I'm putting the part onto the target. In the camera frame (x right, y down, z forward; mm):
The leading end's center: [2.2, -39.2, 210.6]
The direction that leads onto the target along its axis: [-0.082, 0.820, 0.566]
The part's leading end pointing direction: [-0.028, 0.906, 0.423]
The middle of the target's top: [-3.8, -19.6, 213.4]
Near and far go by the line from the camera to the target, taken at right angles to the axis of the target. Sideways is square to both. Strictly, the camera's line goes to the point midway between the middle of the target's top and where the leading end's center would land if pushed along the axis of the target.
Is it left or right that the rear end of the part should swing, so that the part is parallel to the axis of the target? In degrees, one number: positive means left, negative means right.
-3.4
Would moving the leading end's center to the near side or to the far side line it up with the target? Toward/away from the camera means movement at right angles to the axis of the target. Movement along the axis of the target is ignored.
near side
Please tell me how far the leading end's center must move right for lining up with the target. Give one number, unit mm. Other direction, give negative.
-4.3
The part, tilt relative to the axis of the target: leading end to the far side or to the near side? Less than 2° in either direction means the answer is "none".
near side
